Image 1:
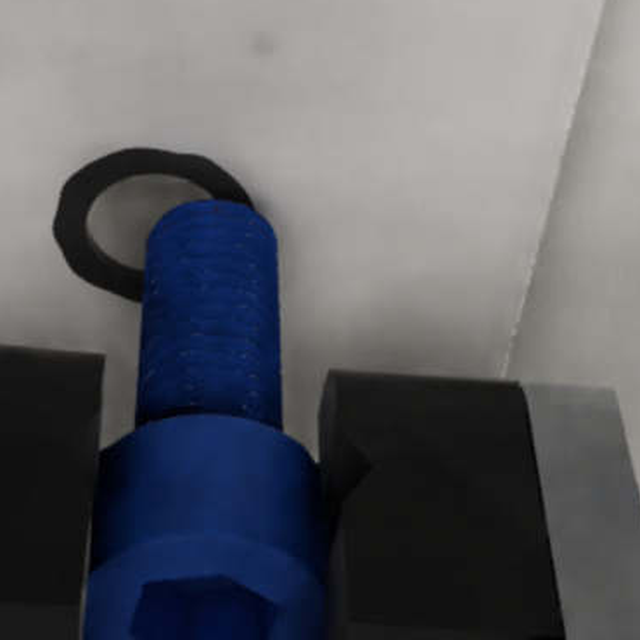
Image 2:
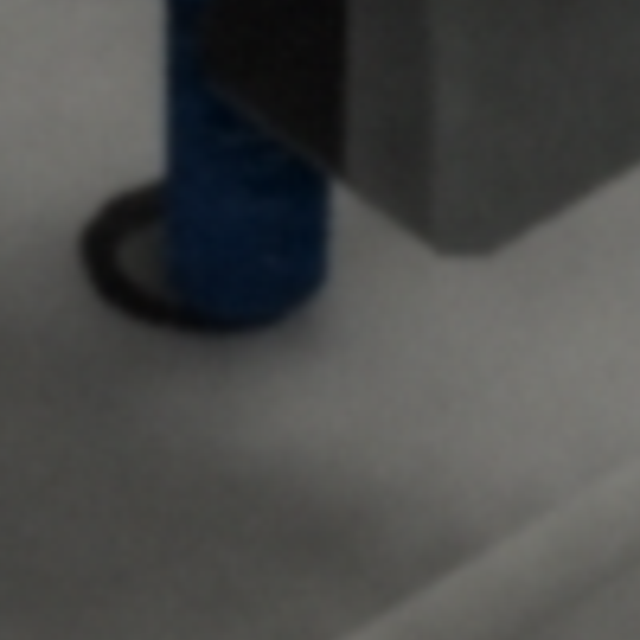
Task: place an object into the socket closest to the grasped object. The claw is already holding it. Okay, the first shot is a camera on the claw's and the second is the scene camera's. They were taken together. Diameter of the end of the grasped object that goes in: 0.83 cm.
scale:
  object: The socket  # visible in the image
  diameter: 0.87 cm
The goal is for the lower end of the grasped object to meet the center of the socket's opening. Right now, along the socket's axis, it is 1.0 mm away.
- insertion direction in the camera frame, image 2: [0.07, 0.81, 0.58]
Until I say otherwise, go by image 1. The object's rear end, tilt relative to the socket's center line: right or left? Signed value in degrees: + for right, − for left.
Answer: 0
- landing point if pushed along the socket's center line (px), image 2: [245, 286]
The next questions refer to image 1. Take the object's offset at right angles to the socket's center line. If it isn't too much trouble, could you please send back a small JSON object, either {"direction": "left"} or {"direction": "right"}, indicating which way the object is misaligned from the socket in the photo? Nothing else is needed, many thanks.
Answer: {"direction": "right"}
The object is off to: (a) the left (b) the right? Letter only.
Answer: b
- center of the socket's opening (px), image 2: [201, 251]
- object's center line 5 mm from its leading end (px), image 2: [247, 194]
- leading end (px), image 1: [211, 244]
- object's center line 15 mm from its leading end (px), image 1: [207, 420]
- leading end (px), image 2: [245, 271]
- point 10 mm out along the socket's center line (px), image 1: [149, 340]
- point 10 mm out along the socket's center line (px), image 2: [203, 97]
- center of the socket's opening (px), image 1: [156, 229]
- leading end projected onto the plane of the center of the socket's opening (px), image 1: [212, 233]
